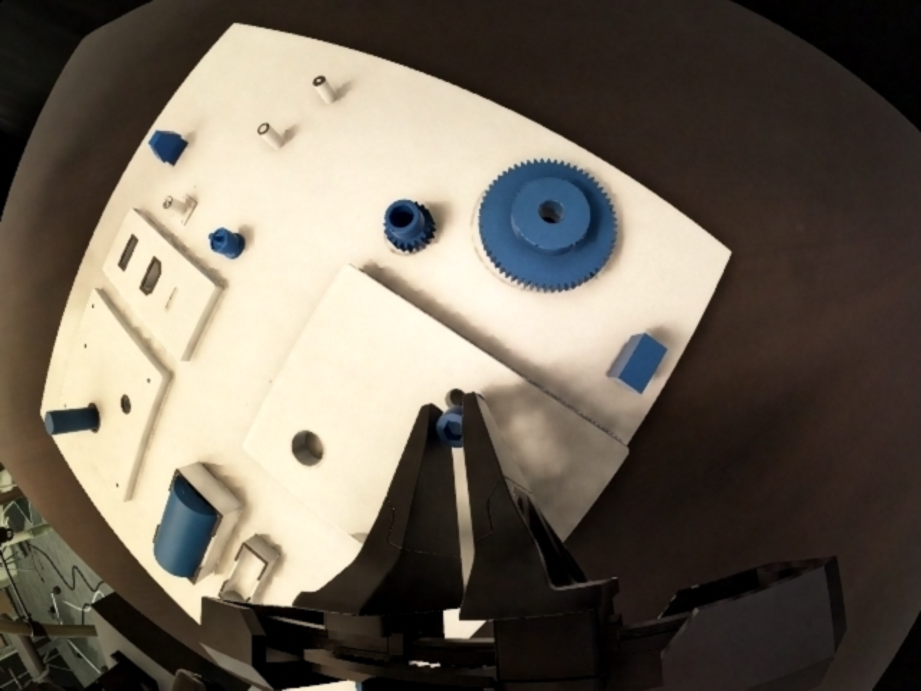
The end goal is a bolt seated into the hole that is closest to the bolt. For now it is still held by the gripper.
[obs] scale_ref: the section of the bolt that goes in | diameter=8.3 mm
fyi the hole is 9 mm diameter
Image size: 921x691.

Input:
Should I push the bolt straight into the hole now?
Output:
Not yet. Tilt the bolt's tail end 10.8° right and 14.3° up in the image, pivoting on its leading end. Shift the bolt 8 mm left. Then guide it straight in.
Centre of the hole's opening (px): (456, 399)
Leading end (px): (475, 402)
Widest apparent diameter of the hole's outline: 22 px
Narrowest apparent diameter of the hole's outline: 21 px
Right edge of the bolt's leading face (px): (485, 402)
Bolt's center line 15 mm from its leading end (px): (464, 416)
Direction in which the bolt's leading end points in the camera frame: [0.28, -0.21, 0.94]

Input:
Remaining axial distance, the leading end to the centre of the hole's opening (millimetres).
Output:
Unclear from nearly end-on: probably 0 to 17 mm. A side view would help.
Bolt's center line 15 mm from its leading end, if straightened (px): (472, 406)
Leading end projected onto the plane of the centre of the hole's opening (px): (476, 400)
